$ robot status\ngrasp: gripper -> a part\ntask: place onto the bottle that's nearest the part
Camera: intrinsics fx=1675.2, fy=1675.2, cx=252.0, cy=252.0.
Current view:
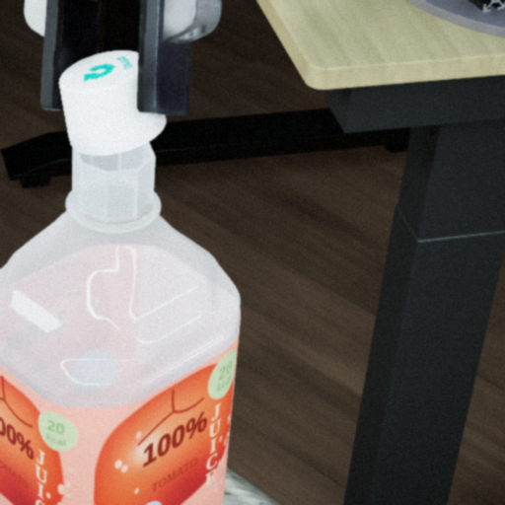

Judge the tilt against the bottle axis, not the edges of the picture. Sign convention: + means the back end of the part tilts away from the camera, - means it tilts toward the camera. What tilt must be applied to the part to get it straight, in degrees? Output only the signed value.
-6.4
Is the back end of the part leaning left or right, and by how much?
Left, 15.6°
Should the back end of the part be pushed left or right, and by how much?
Right, 15.6°
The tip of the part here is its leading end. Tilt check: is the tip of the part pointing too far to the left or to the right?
right
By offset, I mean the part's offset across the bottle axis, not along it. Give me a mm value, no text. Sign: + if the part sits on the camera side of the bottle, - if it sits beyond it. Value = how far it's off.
-2.2
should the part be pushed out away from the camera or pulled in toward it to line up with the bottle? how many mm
pulled in toward the camera, 2.2 mm
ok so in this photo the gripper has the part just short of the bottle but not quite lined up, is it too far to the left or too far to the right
too far to the right
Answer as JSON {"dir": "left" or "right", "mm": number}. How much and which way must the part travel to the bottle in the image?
{"dir": "left", "mm": 1.4}
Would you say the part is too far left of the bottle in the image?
No
